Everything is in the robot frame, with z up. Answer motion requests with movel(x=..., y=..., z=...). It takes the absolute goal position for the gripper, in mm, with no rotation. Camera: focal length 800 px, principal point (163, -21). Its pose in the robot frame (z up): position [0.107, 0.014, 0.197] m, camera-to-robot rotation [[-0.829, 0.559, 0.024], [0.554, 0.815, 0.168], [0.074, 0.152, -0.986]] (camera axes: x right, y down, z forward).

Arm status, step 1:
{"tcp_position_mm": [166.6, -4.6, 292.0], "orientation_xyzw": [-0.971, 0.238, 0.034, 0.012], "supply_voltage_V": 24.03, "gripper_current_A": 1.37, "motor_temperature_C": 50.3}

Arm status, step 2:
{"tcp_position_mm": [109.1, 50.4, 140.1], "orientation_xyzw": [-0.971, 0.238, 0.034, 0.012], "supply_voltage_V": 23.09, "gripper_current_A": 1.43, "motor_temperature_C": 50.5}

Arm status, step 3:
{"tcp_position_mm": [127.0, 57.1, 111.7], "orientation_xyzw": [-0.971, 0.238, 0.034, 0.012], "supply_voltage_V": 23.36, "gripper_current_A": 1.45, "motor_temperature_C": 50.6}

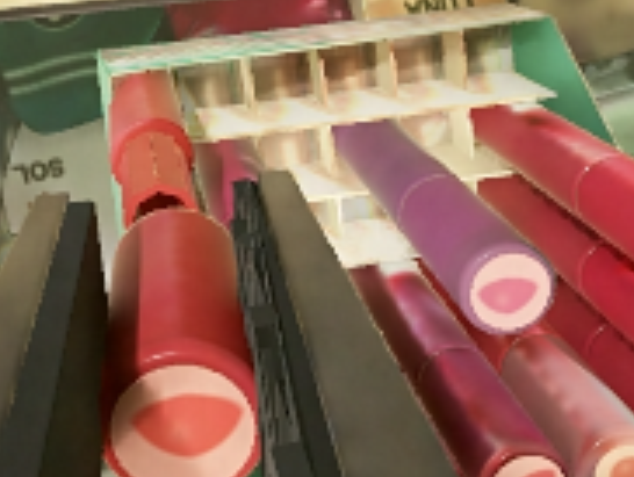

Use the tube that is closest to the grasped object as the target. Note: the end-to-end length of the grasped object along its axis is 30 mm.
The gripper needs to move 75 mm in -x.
movel(x=52.0, y=57.1, z=111.7)
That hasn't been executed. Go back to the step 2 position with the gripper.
movel(x=109.1, y=50.4, z=140.1)
